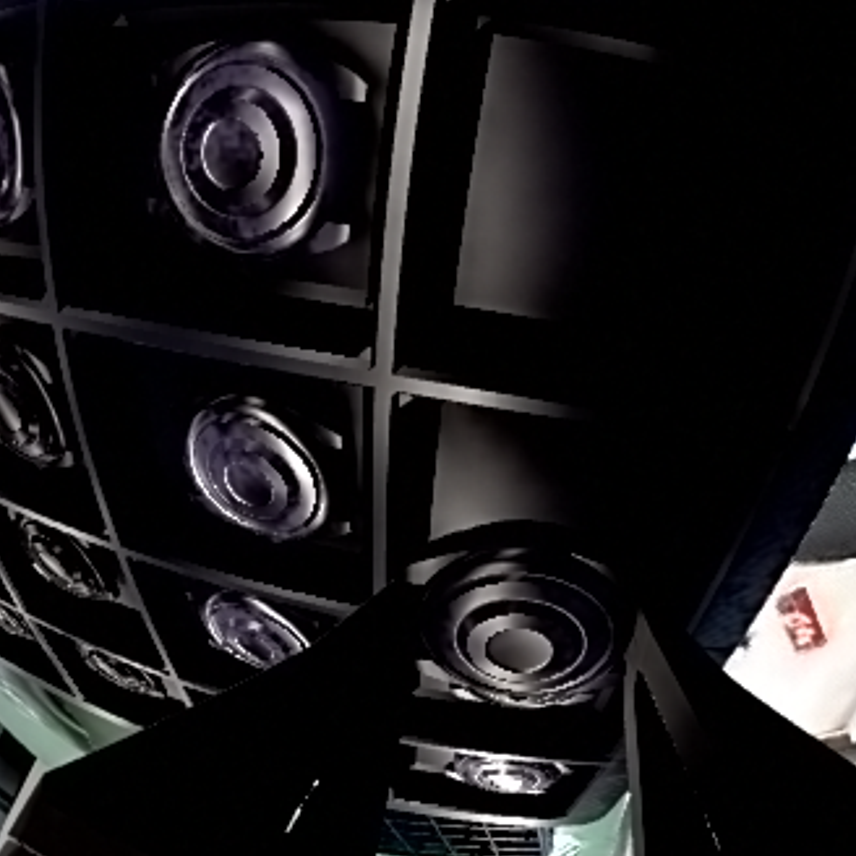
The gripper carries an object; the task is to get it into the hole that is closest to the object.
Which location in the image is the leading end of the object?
(523,600)

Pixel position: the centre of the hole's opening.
(563,553)

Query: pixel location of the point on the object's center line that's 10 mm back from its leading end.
(520,639)

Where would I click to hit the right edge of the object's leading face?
(631,601)

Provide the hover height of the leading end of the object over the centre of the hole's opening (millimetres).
9.4 mm

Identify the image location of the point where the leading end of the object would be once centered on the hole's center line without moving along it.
(563,590)

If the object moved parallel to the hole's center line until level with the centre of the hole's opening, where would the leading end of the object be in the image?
(525,564)

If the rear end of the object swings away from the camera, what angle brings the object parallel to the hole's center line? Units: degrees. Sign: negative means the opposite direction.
6

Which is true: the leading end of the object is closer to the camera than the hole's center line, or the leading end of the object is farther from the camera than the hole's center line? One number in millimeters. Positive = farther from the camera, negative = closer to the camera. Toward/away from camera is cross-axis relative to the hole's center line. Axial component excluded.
3.3

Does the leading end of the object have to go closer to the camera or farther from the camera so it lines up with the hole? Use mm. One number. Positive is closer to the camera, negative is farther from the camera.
3.3
